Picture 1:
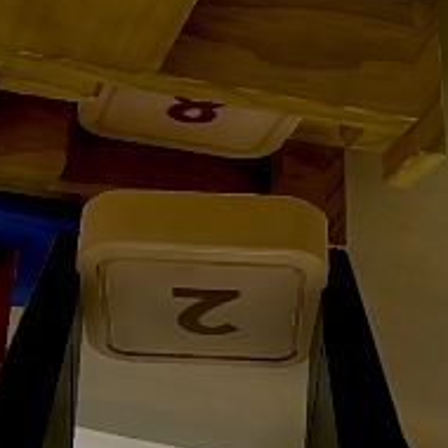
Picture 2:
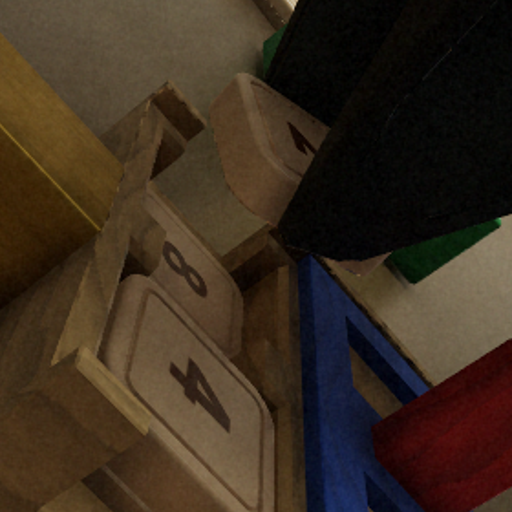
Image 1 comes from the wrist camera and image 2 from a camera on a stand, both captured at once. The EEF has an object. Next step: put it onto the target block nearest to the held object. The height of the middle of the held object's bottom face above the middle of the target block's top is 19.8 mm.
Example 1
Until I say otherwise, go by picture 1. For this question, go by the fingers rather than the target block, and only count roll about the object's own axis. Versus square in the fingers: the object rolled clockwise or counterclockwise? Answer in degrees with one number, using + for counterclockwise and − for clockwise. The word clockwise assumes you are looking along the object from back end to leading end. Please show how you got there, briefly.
Across its leading end, its midline runs from (87, 251) to (322, 260)
Square in the fingers, that would run from (87, 248) to (321, 263)
So it's rolled about 2° counterclockwise
Answer: 2
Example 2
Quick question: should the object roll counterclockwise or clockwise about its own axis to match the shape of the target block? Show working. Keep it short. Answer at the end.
Across its leading end, its midline runs from (87, 251) to (322, 260)
Matched to the target block, that would run from (90, 233) to (314, 277)
So it's rolled about 16° counterclockwise
Answer: clockwise
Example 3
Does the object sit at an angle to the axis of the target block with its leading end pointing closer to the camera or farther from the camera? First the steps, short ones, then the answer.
If it were straight, the object would be seen about 70° from end-on
It's seen about 59° from end-on
Its back end leans 70 - 59 = 11° closer to the camera, so its leading end points farther from the camera
Answer: farther
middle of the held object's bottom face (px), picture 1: (204, 256)
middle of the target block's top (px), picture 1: (198, 106)
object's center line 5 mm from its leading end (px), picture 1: (202, 293)
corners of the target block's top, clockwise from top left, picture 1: (114, 34), (343, 75), (268, 165), (68, 133)
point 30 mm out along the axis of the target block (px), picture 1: (186, 339)
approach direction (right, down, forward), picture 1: [0.04, -0.86, 0.51]
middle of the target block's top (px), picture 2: (185, 269)
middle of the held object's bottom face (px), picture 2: (285, 189)
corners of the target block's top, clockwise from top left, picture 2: (135, 169), (246, 290), (241, 381), (110, 243)
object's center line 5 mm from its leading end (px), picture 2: (308, 166)
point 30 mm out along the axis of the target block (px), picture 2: (342, 153)
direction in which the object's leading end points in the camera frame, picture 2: [-0.62, 0.67, 0.41]
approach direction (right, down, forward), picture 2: [-0.76, 0.58, 0.31]
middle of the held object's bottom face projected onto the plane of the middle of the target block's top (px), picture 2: (185, 264)
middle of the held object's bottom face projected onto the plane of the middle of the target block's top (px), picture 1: (211, 107)
